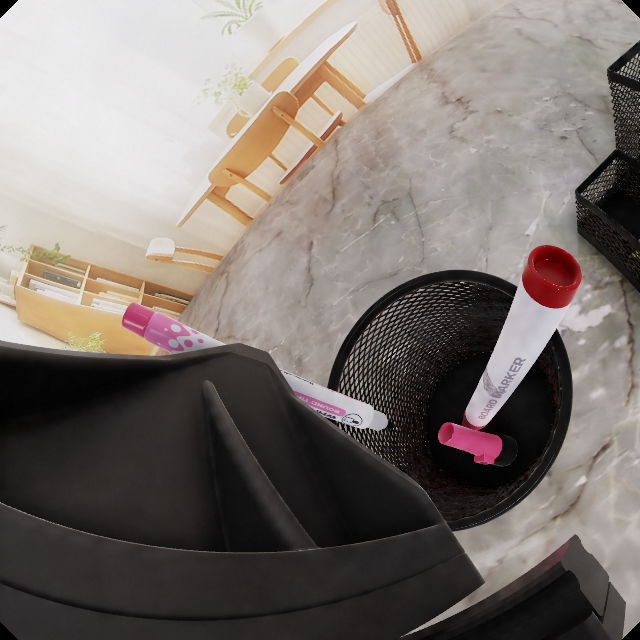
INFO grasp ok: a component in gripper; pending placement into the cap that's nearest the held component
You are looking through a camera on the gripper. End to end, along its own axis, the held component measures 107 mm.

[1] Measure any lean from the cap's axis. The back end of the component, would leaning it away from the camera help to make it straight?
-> Yes
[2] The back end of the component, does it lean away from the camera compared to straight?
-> No
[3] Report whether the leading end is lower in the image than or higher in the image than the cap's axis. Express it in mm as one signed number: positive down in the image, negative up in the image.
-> 4.5
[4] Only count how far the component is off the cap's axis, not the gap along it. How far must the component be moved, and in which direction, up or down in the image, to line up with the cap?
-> 4.5 mm up
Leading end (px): [394, 426]
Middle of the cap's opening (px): [445, 432]
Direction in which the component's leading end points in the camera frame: [0.85, 0.43, 0.32]
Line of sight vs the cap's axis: 49 degrees
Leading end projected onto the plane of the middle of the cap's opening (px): [442, 442]
